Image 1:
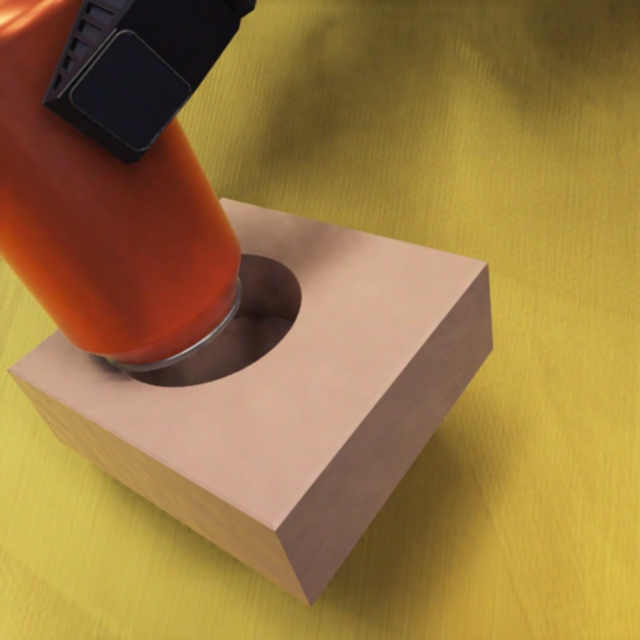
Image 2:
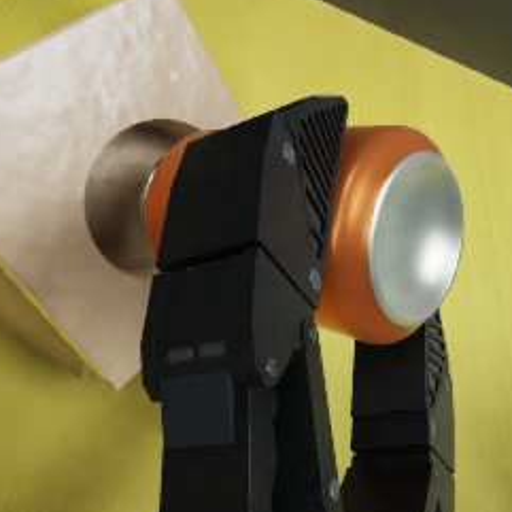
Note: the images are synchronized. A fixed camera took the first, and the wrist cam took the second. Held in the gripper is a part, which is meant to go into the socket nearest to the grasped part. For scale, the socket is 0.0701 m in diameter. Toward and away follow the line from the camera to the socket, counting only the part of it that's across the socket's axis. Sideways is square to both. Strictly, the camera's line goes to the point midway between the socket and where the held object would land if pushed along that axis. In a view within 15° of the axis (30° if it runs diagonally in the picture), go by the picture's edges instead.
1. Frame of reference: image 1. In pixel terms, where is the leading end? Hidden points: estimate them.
[172, 314]

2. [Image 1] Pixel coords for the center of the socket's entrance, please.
[206, 313]

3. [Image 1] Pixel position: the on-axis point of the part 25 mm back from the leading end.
[138, 261]

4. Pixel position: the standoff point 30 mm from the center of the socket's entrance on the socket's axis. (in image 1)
[177, 246]

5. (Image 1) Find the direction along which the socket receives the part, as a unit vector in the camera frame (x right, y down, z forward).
[0.21, 0.73, 0.65]

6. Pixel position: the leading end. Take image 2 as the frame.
[195, 205]

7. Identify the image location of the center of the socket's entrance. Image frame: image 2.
[168, 200]

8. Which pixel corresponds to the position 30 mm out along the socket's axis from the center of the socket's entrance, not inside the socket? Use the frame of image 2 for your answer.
[202, 205]

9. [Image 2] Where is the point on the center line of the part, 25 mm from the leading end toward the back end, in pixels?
[230, 211]

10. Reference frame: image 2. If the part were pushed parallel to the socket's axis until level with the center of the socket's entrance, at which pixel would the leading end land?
[191, 205]

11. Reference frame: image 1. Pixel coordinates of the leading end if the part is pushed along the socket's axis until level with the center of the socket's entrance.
[175, 321]

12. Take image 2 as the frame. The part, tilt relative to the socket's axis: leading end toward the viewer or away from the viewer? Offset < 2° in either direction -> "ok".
toward

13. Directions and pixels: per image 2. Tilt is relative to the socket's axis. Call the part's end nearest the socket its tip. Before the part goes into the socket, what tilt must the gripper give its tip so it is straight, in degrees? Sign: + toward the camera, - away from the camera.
-7°

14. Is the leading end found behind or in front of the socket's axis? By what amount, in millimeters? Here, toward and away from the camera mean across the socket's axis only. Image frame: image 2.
behind, 11.5 mm

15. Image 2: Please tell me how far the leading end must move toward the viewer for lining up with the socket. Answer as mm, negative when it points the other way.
+11.5
